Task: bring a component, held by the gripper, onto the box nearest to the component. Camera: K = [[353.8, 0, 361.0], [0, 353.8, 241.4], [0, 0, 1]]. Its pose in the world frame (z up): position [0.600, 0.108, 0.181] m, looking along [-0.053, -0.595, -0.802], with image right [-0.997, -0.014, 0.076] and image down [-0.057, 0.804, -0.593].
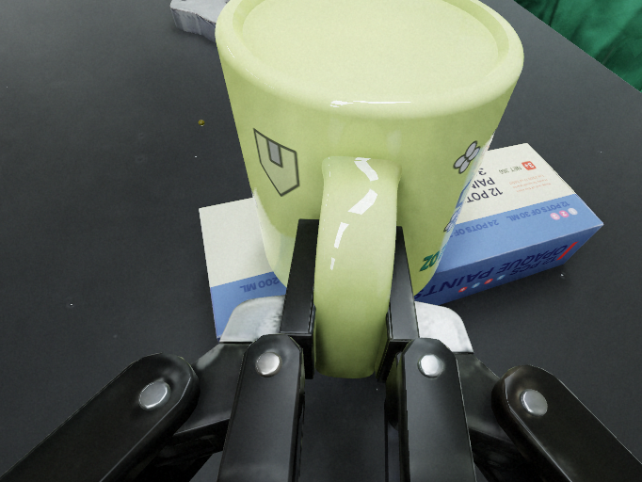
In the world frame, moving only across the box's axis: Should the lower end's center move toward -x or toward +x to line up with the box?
-x

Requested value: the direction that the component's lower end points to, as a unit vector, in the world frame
[0.00, 0.01, -1.00]

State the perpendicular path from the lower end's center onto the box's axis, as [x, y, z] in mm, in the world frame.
[-29.7, -15.5, 0.0]

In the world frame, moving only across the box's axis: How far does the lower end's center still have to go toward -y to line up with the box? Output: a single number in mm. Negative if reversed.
+15.5

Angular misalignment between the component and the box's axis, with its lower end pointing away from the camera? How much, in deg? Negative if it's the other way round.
0

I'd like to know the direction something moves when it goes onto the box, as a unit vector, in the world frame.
[0.00, 0.00, -1.00]

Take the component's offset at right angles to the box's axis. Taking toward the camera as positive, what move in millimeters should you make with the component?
-20.4 mm

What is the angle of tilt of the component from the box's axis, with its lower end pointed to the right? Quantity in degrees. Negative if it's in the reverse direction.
0

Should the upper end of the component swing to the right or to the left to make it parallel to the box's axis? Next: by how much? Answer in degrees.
0 degrees

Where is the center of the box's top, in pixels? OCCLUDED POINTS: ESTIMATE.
(411, 215)

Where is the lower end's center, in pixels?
(353, 234)

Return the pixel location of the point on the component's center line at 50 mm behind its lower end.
(361, 152)

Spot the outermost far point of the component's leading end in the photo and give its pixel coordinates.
(369, 175)

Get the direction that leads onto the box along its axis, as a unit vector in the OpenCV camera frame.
[-0.08, 0.59, 0.80]

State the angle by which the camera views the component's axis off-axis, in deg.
38 degrees

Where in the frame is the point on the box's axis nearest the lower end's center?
(411, 214)

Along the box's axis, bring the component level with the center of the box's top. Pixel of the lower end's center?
(353, 235)
